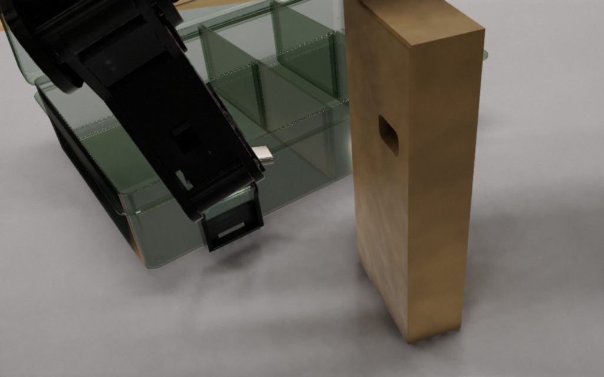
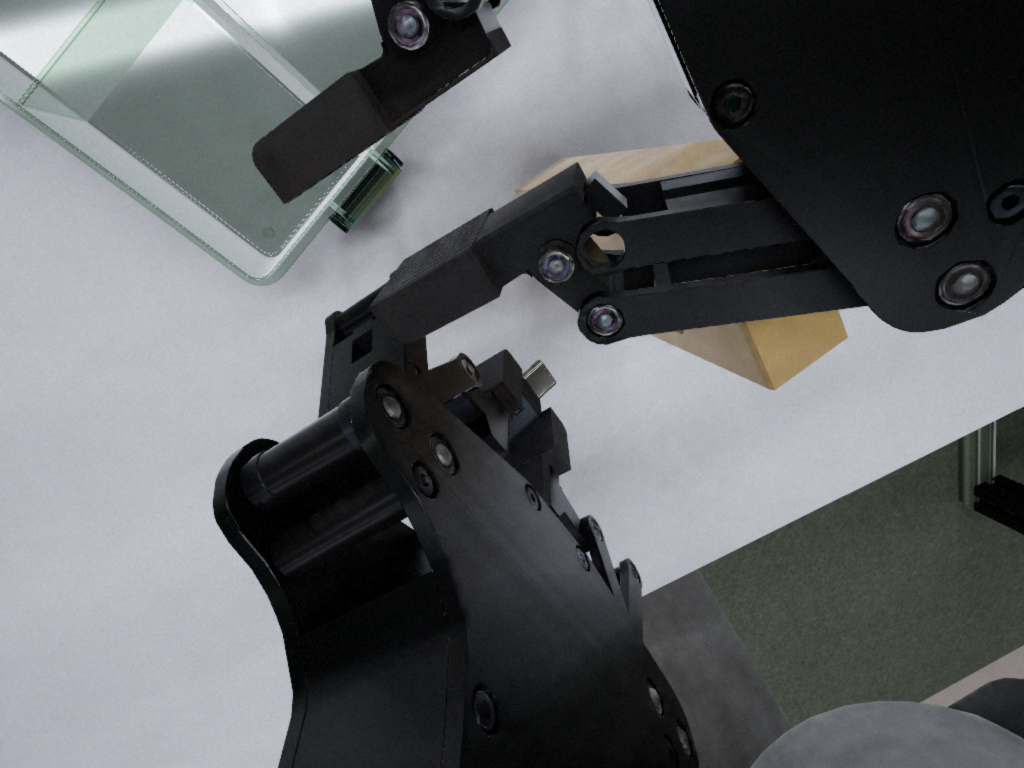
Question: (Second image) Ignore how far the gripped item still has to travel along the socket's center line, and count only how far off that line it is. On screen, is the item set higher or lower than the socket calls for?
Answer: higher
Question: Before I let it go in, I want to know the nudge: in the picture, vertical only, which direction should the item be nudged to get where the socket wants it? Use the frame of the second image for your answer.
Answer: Down
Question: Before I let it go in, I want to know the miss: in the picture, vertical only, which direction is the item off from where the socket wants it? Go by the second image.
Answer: Up
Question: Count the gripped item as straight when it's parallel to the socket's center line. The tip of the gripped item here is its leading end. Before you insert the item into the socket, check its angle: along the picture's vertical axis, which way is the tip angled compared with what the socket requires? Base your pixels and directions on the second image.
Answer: Up
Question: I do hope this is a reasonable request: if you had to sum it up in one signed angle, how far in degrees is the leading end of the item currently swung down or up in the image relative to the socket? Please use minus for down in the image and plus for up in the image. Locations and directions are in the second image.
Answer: +8°
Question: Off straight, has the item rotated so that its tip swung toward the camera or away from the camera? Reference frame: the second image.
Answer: Away from the camera
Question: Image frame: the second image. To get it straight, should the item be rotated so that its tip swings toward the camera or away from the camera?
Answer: Toward the camera
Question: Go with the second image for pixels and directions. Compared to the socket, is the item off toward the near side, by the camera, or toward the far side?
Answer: Toward the near side, 2.5 mm.
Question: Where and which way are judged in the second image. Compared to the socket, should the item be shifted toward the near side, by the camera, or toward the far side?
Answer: Toward the far side, 2.5 mm.
